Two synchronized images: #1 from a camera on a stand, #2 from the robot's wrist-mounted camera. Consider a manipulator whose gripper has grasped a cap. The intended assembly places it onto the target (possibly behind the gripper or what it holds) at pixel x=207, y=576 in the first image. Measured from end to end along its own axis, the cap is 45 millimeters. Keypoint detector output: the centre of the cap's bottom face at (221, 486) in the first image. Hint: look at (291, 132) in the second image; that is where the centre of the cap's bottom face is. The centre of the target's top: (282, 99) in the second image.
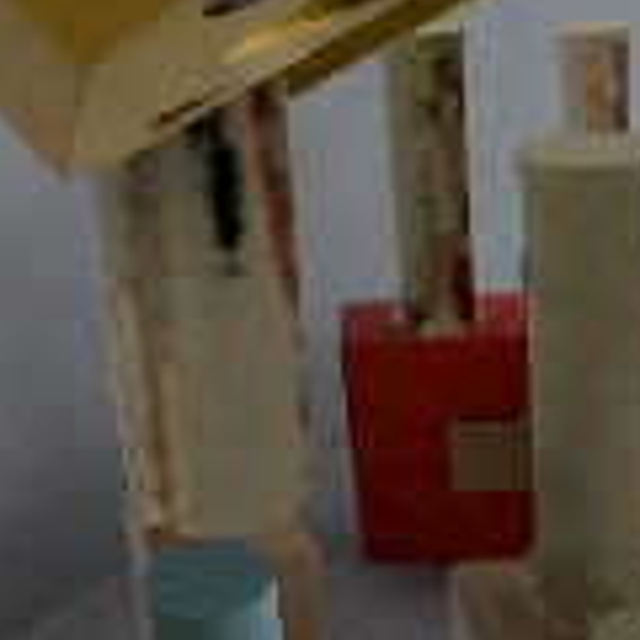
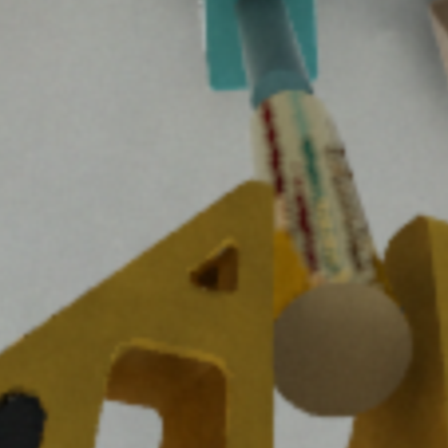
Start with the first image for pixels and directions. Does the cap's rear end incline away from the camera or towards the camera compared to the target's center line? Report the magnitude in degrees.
1° towards
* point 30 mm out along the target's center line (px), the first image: (154, 164)
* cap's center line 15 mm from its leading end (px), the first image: (199, 281)
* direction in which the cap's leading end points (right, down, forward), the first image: [0.11, 0.95, 0.28]
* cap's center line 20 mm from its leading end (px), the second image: (308, 211)
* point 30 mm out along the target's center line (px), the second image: (310, 208)
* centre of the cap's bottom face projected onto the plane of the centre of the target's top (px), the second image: (285, 110)
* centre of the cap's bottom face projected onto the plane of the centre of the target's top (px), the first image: (232, 575)
